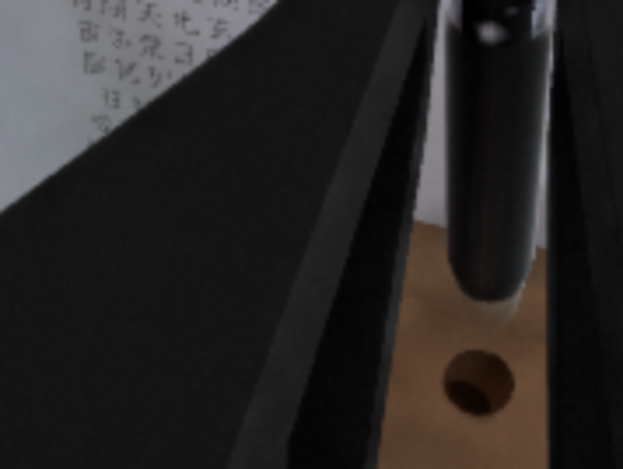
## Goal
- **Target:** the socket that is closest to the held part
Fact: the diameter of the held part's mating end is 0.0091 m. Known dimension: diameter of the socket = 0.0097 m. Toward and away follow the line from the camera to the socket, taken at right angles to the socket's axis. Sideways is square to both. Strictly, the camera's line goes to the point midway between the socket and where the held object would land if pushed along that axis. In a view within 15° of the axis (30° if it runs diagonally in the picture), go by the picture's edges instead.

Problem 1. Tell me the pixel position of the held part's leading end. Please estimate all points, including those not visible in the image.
(488, 340)
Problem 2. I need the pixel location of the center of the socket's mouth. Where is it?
(478, 382)
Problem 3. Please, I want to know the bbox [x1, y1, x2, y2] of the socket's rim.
[443, 349, 514, 415]
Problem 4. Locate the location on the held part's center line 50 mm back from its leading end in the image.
(495, 71)
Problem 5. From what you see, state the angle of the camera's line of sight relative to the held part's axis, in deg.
31 degrees
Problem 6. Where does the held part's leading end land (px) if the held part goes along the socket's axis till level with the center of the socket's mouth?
(459, 381)
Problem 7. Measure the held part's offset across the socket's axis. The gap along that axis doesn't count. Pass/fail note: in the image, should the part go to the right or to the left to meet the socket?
To the right
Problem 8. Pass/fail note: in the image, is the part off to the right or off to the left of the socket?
Off to the left
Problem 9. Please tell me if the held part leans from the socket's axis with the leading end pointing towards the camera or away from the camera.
Towards
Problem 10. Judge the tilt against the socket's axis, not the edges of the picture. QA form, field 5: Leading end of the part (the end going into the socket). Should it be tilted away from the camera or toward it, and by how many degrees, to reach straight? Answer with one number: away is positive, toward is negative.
9°
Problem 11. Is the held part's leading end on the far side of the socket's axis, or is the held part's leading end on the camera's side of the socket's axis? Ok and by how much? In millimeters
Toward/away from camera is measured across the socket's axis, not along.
Camera's side, 1.5 mm
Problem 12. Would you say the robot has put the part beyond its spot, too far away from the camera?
No
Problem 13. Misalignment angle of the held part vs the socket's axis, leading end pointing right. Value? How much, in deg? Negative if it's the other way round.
16
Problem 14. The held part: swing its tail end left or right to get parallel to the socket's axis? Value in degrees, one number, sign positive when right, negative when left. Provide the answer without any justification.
16
